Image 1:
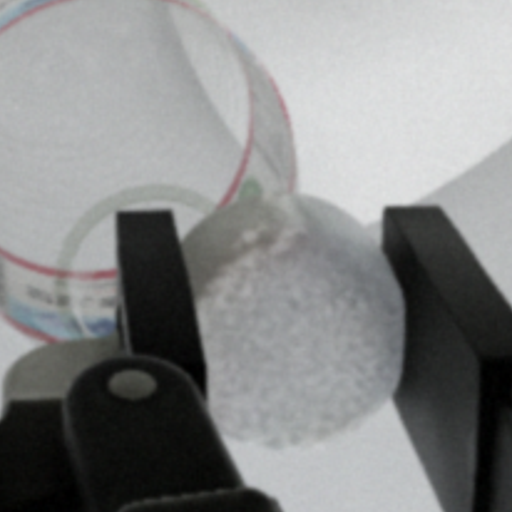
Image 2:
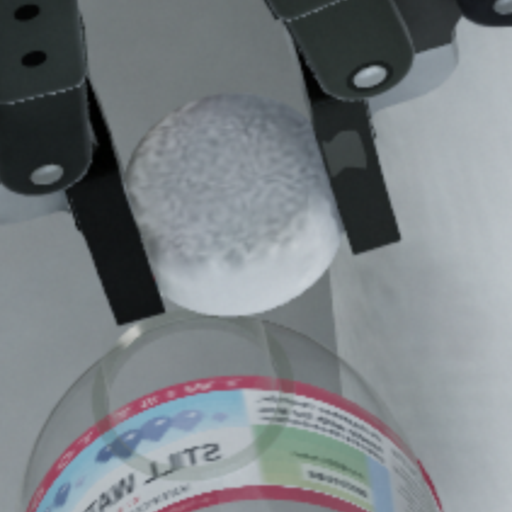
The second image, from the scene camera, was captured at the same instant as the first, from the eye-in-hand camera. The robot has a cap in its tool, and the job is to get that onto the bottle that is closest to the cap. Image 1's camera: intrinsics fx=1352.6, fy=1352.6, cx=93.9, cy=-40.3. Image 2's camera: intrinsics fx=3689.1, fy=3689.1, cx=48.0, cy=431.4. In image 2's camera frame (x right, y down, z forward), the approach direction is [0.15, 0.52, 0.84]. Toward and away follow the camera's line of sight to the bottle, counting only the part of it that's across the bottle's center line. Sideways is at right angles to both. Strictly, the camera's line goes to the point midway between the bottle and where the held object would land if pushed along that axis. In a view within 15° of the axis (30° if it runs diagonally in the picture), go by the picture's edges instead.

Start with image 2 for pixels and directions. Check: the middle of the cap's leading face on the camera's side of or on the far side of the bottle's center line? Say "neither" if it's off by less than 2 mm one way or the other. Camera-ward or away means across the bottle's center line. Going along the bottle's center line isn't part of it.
far side

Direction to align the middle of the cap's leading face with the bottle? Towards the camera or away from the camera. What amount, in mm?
towards, 8.1 mm

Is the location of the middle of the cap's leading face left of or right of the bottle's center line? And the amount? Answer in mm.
right, 10.4 mm

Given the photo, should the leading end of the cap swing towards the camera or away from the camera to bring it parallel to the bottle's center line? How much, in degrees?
towards, 3°

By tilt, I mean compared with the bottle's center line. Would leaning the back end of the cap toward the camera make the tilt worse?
Yes

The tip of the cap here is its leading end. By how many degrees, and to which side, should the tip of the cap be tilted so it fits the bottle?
4° to the left

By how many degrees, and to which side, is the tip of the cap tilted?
4° to the right

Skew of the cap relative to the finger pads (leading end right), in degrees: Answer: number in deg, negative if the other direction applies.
0
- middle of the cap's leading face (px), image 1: (275, 300)
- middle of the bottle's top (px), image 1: (166, 313)
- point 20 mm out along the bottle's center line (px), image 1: (193, 383)
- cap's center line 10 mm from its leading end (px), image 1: (290, 341)
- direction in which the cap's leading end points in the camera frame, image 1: [-0.04, -0.21, 0.98]
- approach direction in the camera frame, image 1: [-0.11, -0.16, 0.98]
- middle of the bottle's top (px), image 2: (183, 350)
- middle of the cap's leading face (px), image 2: (238, 224)
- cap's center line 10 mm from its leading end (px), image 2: (226, 184)
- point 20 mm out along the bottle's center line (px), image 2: (165, 266)
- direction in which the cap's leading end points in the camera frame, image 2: [0.20, 0.46, 0.87]
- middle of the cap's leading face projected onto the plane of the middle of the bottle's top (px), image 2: (250, 285)
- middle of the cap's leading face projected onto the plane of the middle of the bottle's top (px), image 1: (248, 255)

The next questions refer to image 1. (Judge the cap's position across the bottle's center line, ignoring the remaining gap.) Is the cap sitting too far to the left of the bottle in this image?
No

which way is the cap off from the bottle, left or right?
right

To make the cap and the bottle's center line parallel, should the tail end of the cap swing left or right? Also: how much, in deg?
right, 5°
